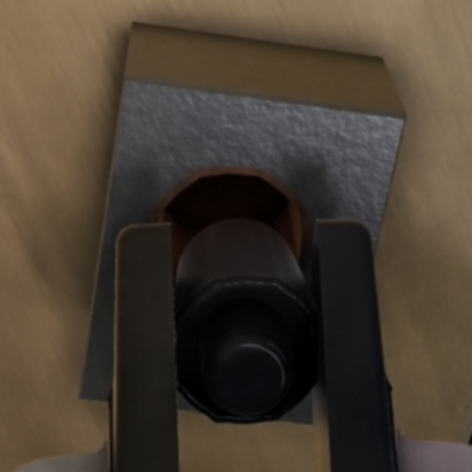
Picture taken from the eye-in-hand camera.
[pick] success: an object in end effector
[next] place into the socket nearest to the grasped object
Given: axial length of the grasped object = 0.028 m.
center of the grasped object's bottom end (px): [237, 273]
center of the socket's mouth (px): [229, 239]
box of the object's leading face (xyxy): [177, 217, 296, 329]
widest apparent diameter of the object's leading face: 120 px
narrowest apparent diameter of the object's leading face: 112 px
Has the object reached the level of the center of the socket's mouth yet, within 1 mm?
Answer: no
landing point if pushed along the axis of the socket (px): [235, 241]
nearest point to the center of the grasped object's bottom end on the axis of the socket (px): [231, 271]
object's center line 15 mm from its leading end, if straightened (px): [241, 340]
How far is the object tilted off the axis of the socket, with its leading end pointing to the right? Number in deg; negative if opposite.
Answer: -1
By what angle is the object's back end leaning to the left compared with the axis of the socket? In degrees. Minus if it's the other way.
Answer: -1
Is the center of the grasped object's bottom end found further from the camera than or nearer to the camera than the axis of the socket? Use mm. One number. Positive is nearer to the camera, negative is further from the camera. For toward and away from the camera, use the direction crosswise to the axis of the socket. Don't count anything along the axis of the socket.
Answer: -0.5
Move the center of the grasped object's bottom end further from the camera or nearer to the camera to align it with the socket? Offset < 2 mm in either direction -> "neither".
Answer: neither
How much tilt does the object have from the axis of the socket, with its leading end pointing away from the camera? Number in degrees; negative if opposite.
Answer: 8
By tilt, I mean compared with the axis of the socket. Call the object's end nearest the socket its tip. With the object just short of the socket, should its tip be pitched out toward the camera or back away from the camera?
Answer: Out toward the camera
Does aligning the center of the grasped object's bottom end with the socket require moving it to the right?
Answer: no
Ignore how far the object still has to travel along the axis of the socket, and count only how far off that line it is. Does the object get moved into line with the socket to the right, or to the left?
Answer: left
